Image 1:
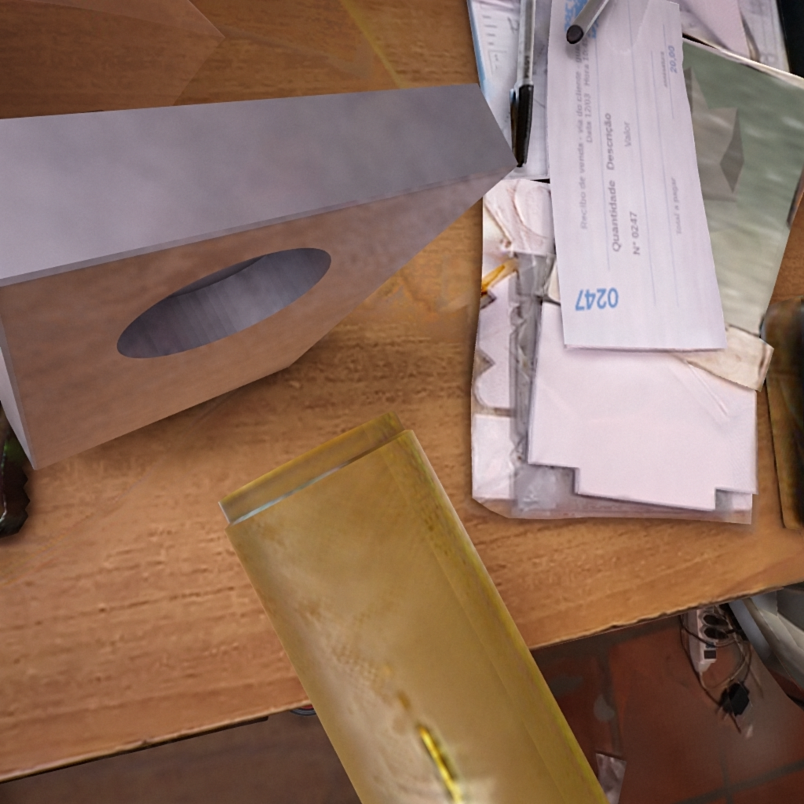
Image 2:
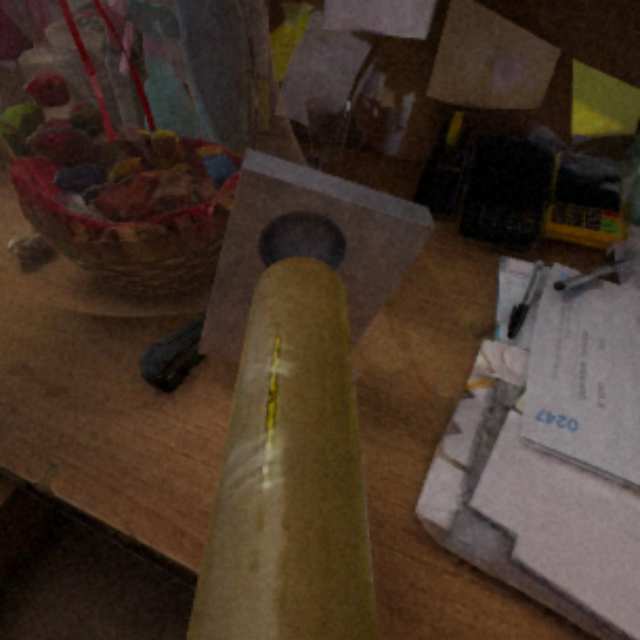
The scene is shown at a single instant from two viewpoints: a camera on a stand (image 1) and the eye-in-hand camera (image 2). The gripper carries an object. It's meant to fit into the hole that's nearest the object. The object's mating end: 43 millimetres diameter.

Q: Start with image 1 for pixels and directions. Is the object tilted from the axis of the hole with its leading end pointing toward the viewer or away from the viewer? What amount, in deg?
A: Away, 4°
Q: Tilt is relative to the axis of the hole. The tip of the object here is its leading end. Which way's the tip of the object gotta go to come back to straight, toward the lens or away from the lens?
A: Toward
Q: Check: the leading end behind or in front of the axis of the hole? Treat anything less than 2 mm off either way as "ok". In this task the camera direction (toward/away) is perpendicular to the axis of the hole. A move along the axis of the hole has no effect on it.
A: ok
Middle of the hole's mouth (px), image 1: [231, 306]
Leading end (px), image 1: [309, 455]
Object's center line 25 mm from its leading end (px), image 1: [365, 562]
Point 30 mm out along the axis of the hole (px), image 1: [297, 434]
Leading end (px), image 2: [300, 293]
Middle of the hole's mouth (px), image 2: [301, 249]
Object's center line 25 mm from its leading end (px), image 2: [298, 330]
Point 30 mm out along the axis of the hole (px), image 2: [300, 286]
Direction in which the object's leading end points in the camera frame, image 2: [0.04, -0.65, 0.76]
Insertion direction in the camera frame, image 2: [0.03, -0.70, 0.72]
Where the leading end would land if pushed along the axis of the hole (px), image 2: [302, 248]
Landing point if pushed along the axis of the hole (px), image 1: [232, 305]
